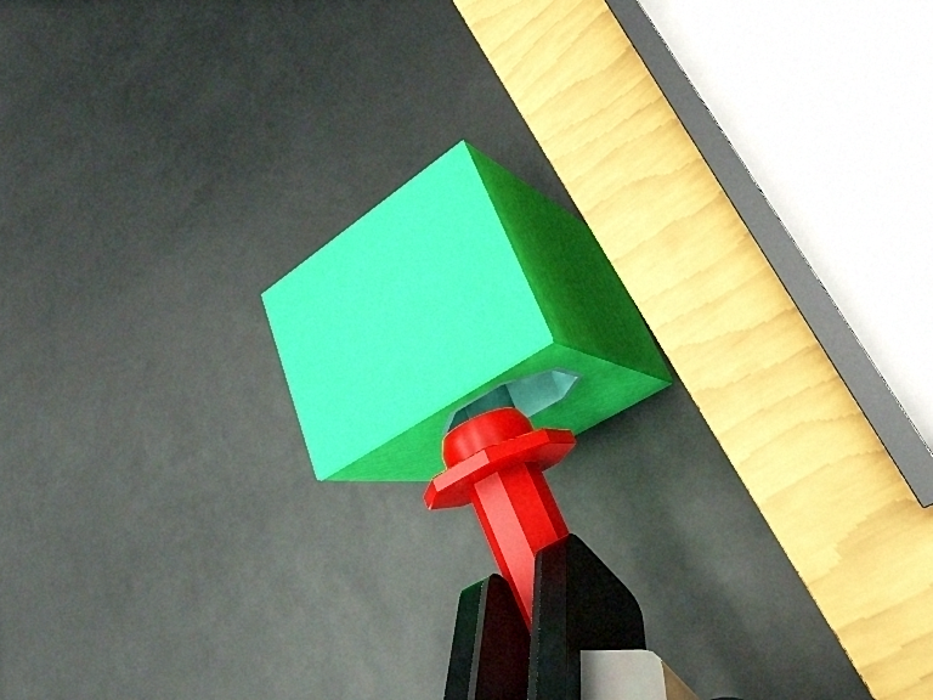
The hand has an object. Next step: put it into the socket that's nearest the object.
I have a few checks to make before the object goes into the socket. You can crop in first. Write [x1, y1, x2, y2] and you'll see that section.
[300, 130, 740, 570]
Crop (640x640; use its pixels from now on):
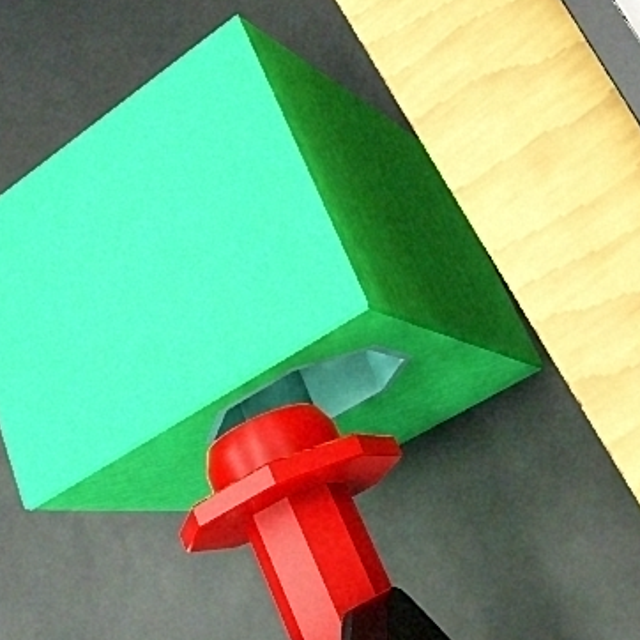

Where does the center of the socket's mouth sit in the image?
(308, 399)

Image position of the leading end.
(262, 430)

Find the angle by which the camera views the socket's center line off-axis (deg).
73°

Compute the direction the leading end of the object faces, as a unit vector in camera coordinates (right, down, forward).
[-0.38, -0.86, 0.34]

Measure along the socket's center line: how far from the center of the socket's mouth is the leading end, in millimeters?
10 mm

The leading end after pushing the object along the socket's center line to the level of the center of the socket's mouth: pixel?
(236, 362)

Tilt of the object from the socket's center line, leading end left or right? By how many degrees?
Left, 2°

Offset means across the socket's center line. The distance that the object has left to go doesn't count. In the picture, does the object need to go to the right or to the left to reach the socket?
It needs to go to the right.

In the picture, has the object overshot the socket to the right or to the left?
It has overshot to the left.

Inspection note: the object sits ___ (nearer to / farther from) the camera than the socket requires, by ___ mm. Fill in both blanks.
Nearer to, 29 mm
